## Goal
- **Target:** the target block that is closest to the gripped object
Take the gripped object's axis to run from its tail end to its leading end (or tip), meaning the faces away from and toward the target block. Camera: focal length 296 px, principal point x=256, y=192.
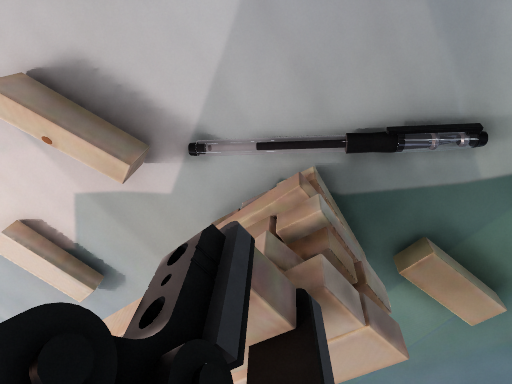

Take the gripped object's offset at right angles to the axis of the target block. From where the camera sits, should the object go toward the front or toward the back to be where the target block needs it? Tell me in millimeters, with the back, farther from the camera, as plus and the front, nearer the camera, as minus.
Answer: +14 mm

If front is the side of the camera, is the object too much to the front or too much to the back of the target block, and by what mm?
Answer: Too much to the front, 14 mm.

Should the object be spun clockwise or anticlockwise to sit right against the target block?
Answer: anticlockwise

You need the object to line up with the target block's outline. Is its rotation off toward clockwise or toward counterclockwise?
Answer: It's off toward clockwise.
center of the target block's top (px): x=259, y=341
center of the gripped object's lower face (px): x=187, y=305
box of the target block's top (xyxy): [170, 283, 368, 381]
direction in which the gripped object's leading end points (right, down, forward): [0.10, -0.52, 0.85]
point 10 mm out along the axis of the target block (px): x=256, y=369
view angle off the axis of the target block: 59.2 degrees

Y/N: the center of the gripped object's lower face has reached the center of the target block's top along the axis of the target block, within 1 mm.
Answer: yes
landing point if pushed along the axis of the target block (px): x=188, y=303
